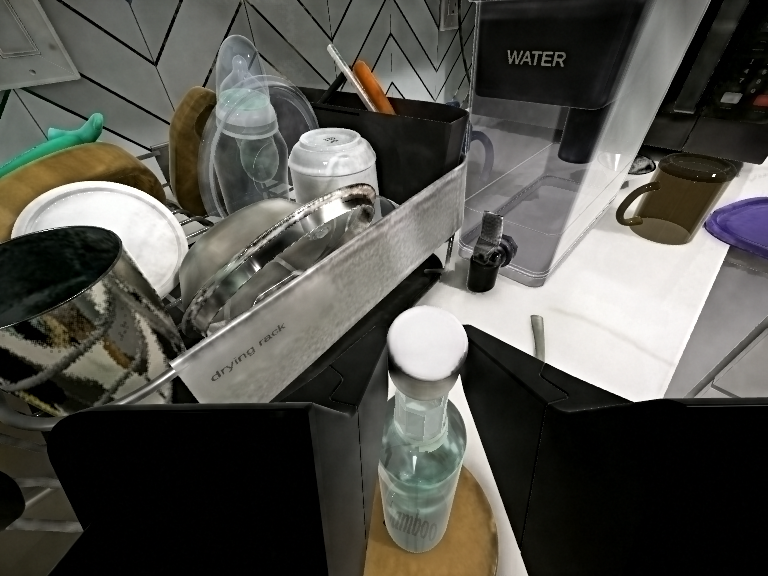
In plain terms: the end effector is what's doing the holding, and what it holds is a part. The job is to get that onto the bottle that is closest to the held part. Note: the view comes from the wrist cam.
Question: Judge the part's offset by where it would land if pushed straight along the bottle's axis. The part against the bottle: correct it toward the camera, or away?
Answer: toward the camera
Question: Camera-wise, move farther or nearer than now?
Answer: Nearer
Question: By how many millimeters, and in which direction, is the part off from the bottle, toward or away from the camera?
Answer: 5 mm away from the camera
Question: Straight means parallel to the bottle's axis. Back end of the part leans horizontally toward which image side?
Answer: Right
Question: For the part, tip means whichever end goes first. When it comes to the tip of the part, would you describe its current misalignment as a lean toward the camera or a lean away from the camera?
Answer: Away
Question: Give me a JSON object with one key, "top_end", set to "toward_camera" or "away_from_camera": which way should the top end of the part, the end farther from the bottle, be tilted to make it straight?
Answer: {"top_end": "away_from_camera"}
